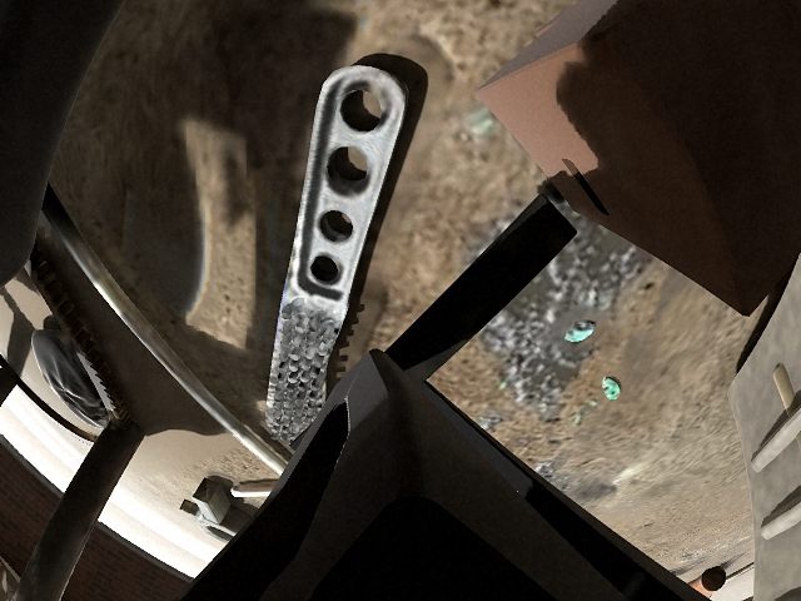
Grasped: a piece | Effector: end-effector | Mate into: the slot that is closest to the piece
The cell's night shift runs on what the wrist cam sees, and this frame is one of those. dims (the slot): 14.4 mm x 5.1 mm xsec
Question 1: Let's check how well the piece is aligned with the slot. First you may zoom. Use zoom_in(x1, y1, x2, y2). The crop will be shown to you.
zoom_in(420, 110, 680, 370)
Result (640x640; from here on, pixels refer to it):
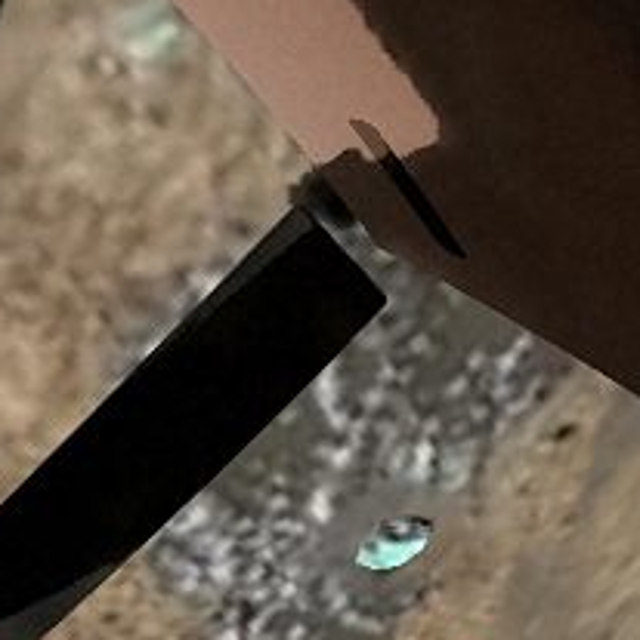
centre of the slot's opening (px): (409, 189)

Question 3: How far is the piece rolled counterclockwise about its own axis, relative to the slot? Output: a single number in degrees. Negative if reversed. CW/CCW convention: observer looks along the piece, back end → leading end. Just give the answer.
13

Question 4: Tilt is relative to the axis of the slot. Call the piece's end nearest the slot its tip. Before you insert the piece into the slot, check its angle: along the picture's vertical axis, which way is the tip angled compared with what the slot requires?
Up

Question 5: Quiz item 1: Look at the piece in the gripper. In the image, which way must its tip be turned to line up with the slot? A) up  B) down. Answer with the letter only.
B
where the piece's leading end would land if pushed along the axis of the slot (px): (410, 190)
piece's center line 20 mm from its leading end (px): (170, 428)
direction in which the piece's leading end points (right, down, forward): [0.66, -0.69, -0.29]
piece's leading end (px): (344, 251)
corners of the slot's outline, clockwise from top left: (344, 117), (371, 122), (470, 262), (440, 248)
